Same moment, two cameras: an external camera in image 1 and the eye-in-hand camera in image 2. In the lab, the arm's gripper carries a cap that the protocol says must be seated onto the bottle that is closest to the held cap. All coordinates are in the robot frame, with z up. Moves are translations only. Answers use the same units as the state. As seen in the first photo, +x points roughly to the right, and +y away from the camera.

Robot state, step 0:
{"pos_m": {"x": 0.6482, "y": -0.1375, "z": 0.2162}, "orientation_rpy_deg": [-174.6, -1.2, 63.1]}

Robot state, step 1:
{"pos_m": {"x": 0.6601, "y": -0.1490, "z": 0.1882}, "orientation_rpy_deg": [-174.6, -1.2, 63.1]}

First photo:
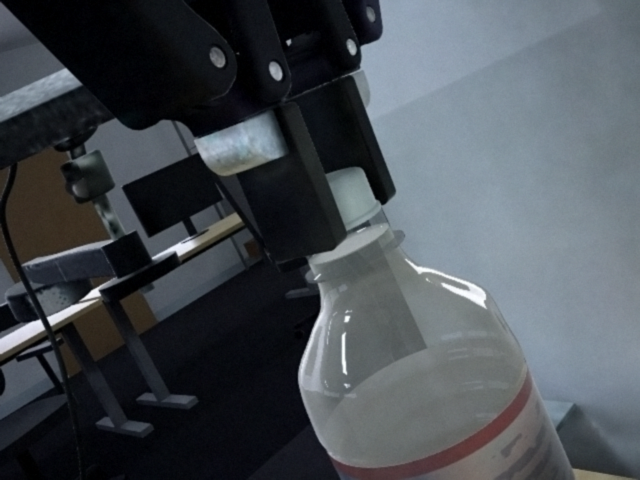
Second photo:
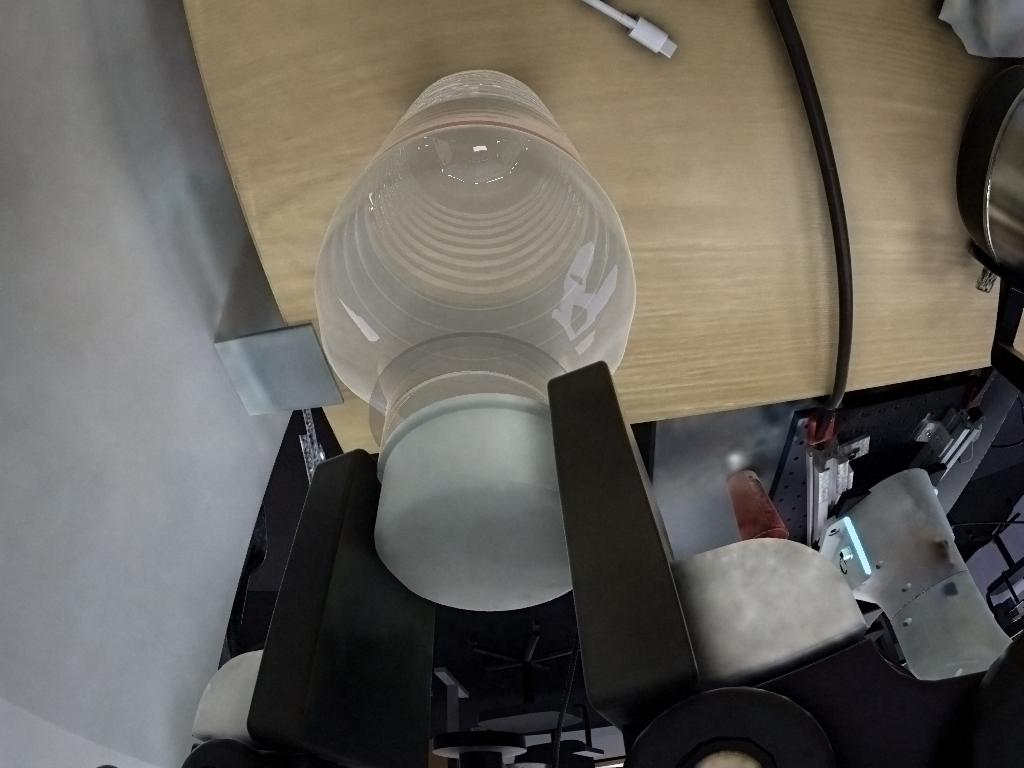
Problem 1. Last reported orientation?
[-174.6, -1.2, 63.1]

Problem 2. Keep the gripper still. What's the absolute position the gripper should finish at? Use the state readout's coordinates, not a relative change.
{"x": 0.6601, "y": -0.1490, "z": 0.1882}

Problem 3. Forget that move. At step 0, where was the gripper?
{"x": 0.6482, "y": -0.1375, "z": 0.2162}
